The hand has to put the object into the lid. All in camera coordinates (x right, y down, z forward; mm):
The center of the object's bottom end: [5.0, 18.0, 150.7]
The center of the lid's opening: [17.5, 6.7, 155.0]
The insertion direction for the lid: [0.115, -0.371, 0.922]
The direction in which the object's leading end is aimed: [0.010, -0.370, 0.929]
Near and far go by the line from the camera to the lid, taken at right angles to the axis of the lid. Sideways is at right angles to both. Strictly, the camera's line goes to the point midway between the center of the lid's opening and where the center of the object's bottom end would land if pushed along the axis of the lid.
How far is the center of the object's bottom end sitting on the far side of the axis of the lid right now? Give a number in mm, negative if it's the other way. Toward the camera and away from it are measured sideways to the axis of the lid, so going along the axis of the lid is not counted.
+9.6

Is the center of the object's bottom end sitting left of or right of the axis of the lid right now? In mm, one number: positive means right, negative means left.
-10.9

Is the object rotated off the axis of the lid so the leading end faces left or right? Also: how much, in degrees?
Left, 6 degrees

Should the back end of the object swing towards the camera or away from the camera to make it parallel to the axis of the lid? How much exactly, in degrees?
Away, 1 degree
